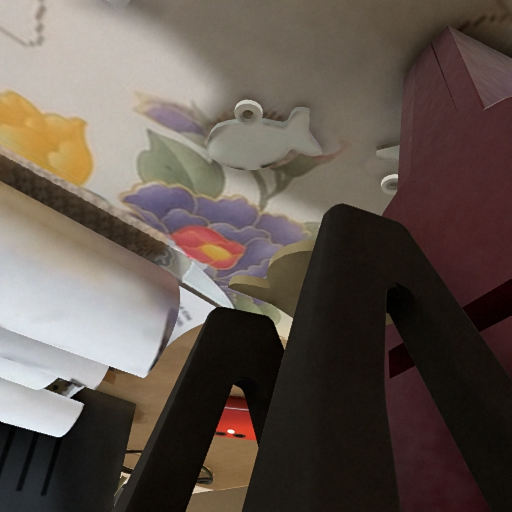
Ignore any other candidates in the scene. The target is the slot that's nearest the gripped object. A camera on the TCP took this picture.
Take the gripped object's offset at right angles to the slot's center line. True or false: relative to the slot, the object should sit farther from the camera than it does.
False
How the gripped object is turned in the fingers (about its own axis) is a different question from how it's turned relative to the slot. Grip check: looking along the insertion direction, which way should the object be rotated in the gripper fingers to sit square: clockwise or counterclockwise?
Counterclockwise
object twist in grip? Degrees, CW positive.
+13°
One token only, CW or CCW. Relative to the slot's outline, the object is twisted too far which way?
CW
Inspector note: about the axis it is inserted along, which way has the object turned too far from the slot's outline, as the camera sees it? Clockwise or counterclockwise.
clockwise
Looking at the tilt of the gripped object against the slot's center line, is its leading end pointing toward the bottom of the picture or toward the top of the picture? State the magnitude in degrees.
down, 8°
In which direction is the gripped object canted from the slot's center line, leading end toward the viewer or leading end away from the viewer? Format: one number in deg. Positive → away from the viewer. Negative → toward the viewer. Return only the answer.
5
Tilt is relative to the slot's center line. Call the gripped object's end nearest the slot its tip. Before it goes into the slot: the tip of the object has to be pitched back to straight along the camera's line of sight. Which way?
Toward the lens
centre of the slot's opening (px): (456, 327)
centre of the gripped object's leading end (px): (388, 320)
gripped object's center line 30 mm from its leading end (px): (267, 259)
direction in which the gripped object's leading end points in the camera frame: [0.83, 0.42, 0.36]
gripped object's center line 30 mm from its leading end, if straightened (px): (255, 278)
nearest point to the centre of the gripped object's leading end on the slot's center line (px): (409, 312)
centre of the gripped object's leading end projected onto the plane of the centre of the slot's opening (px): (434, 334)
